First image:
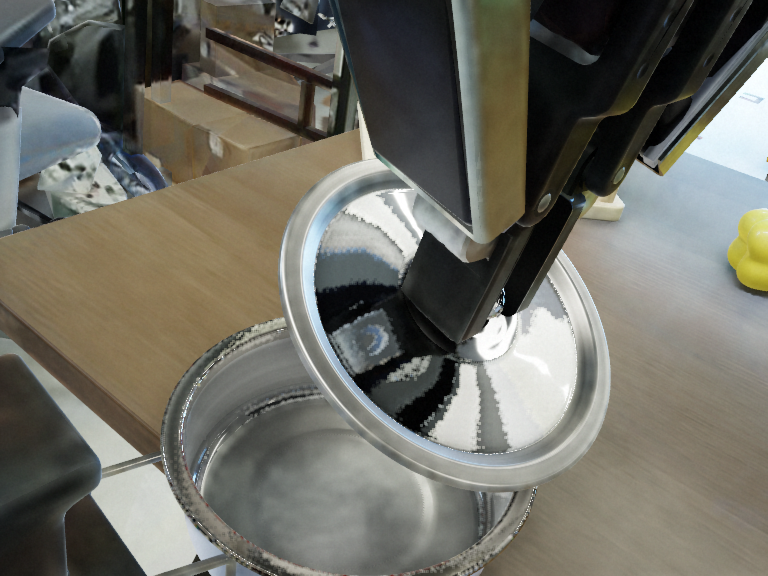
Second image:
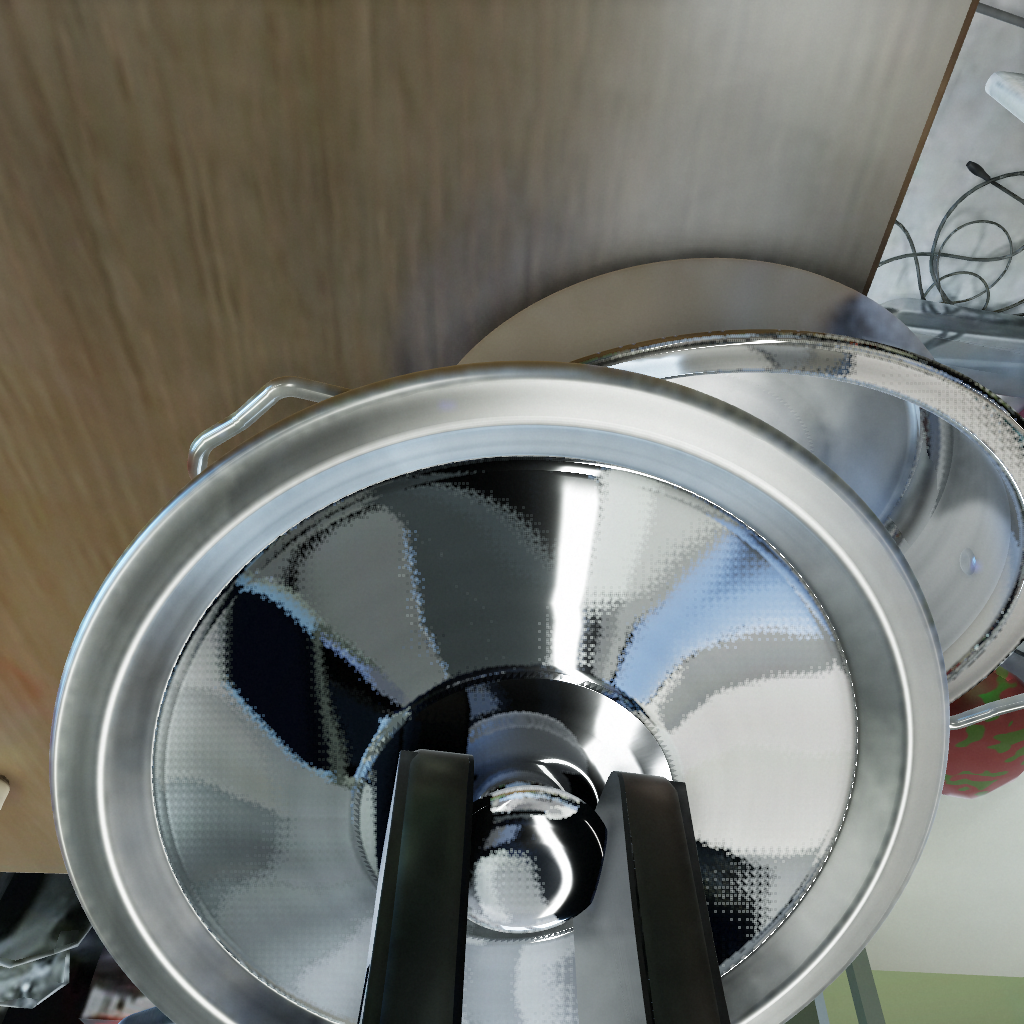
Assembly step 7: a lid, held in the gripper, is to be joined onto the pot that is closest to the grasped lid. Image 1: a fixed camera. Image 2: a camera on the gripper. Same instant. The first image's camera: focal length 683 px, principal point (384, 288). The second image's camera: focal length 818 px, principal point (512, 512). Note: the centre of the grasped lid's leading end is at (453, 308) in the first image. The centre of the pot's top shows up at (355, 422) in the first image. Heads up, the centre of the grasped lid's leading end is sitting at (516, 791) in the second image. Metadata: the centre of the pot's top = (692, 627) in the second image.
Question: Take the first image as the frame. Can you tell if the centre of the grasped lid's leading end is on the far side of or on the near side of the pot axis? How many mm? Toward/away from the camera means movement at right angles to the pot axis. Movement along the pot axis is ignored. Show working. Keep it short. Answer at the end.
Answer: The first image: leading end at (453, 308), pot at (355, 422)
The second image: leading end at (516, 791), pot at (692, 627)
Let g be the gap along the axis, d the offset away from the first image's camera, and s the offset to the right in the first image
s ≈ 18.9 mm
In the first image it looks 33.7 mm out along the axis: 0.71 g + 0.7 d - 0.05 s = 33.7
In the second image it looks -22.7 mm across the axis (right is positive): -0.98 d - 0.21 s = -22.7
Solving: g = 30.0 mm, d = 19.1 mm
Final answer: 19.1 mm to the far side
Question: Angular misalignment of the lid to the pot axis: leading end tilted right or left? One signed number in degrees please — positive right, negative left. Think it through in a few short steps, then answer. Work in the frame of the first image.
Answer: Leading end at (453, 308)
10 mm back along its center line: (473, 289)
If it were straight, that would be at (461, 277)
The difference has a component of 13.6 px right
At about 3.91 px/mm, that's 13.6 / 3.91 = 3.5 mm
Its tail end leans asin(3.5 / 10) = 20° that way, so its leading end points left
Final answer: -20
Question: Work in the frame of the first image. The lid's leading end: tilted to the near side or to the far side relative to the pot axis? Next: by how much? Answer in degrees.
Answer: 17° to the far side
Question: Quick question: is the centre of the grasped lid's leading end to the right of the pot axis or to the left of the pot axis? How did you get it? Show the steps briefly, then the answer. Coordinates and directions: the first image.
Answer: Leading end at (453, 308), pot at (355, 422)
Gap along the axis ≈ 29.8 mm
Pushed straight on, it lands at (432, 391)
Its miss has a component of 67.8 px right
Scale that way ≈ 3.58 px/mm
Offset = 67.8 / 3.58 = 18.9 mm
Final answer: right
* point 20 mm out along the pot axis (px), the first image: (366, 365)
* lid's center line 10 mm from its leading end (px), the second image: (524, 855)
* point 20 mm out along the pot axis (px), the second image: (714, 752)
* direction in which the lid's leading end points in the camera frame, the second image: [-0.08, -0.33, 0.94]
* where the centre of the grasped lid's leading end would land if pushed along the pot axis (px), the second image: (518, 589)
